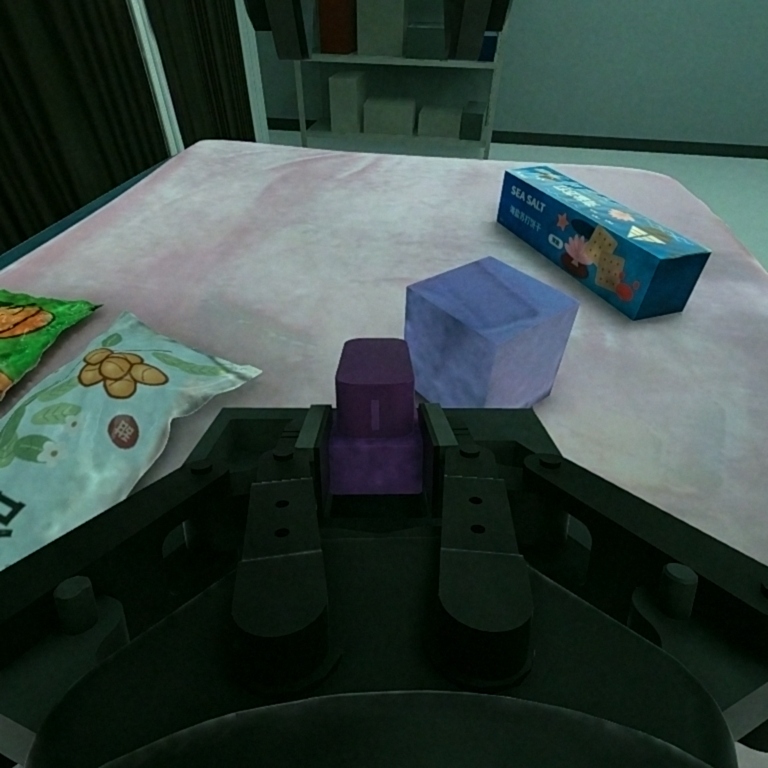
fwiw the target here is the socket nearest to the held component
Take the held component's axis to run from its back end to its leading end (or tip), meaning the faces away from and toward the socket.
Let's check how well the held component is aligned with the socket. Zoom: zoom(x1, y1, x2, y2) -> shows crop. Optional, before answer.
zoom(200, 300, 490, 590)
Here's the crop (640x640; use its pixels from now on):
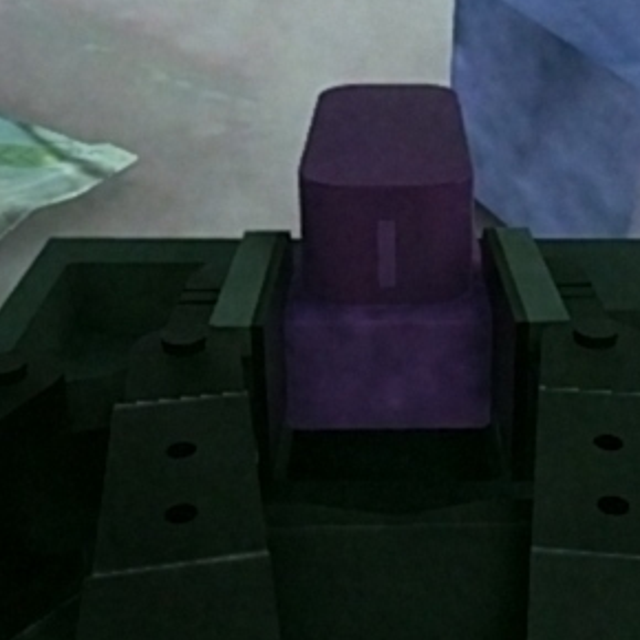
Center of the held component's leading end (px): [389, 328]
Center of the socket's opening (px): [388, 353]
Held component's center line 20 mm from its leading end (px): [388, 221]
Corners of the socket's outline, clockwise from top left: [306, 262], [475, 262], [502, 480], [264, 479]
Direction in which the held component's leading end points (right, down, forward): [0.01, 0.94, 0.34]
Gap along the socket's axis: 3.9 mm
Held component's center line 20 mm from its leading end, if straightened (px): [389, 224]
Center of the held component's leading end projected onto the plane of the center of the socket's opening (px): [389, 347]
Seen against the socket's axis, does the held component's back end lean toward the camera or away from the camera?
Away
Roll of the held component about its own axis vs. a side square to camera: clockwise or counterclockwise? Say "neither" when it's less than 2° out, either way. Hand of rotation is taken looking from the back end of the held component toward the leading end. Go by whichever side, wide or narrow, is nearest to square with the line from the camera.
neither
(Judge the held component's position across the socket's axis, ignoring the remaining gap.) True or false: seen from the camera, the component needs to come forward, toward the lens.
True
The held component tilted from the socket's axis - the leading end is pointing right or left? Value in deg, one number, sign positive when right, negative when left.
0
